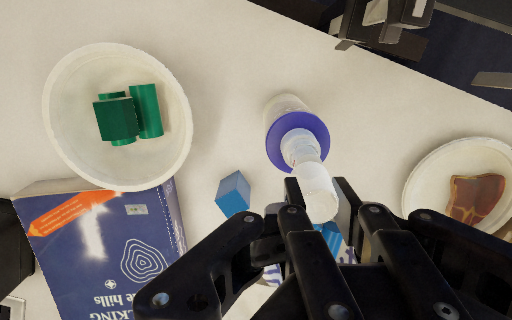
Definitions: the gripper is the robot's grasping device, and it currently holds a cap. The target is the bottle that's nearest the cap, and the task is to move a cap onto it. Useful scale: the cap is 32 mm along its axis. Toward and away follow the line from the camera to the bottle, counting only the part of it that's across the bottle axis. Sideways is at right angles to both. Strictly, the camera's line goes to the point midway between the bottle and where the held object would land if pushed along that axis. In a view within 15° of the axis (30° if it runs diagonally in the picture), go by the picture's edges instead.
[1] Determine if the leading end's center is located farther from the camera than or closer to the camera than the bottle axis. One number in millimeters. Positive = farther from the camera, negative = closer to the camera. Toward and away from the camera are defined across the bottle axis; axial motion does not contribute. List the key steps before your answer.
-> Leading end at [308, 179], bottle at [308, 167]
Gap along the axis ≈ 2.0 mm
Pushed straight on, it lands at [308, 178]
Its miss has a component of 10.2 px farther from the camera
Scale that way ≈ 1.49 px/mm
Offset = 10.2 / 1.49 = 6.8 mm
Answer: 6.8
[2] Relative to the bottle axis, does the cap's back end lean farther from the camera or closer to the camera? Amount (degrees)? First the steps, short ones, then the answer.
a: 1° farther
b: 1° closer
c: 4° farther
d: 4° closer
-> Leading end at [308, 179]
30 mm back along its center line: [318, 205]
If it were straight, that would be at [317, 201]
The difference has a component of 3.9 px farther from the camera
At about 1.71 px/mm, that's 3.9 / 1.71 = 2.3 mm
Its back end leans asin(2.3 / 30) = 4° that way, so its leading end points closer to the camera
Answer: c
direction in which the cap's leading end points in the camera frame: [0.00, -0.40, 0.92]
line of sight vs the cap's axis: 29°
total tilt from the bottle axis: 5°
